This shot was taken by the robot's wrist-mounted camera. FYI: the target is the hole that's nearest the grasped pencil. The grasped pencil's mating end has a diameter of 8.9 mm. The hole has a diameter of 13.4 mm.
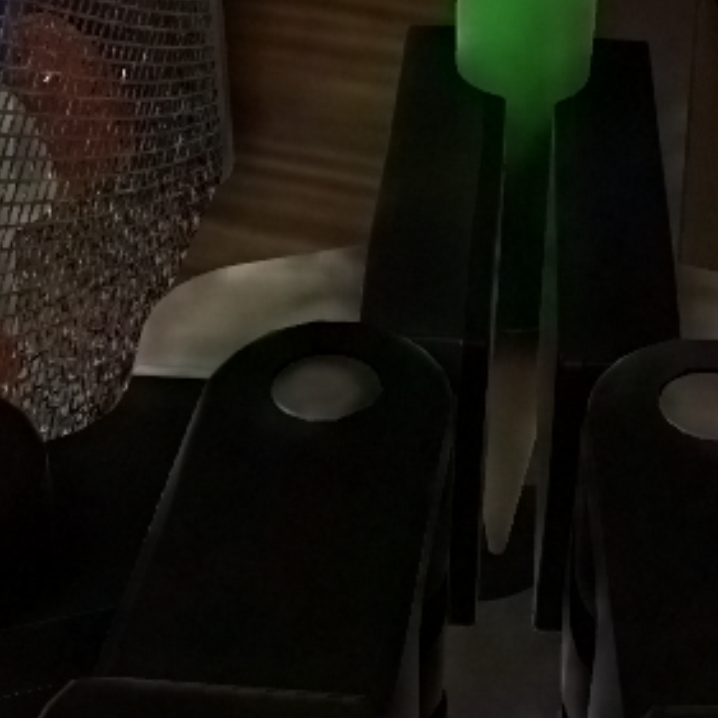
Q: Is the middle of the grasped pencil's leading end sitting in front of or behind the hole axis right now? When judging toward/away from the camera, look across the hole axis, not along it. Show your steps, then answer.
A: Leading end at (496, 548), hole at (505, 540)
Gap along the axis ≈ 2.9 mm
Pushed straight in, it lands at (509, 572)
Its miss has a component of 30.2 px toward the viewer
Scale that way ≈ 7.71 px/mm
Offset = 30.2 / 7.71 = 3.9 mm
=> In front
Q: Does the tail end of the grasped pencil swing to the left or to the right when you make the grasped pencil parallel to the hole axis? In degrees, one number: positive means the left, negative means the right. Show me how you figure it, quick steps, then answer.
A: Leading end at (496, 548)
30 mm back along its center line: (513, 240)
If it were straight, that would be at (348, 260)
The difference has a component of 154.9 px to the right
At about 13.92 px/mm, that's 154.9 / 13.92 = 11.1 mm
Its tail end leans asin(11.1 / 30) = 22° that way, so its leading end points to the left
=> 22
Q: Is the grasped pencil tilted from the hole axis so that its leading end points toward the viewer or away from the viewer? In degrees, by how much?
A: 8° away
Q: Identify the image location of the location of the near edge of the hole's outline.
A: (529, 588)
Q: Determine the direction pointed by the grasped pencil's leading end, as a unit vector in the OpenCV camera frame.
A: [-0.04, 0.82, 0.57]
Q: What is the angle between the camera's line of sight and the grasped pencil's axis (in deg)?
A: 46
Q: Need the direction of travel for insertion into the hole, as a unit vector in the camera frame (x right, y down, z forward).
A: [0.36, 0.78, 0.52]
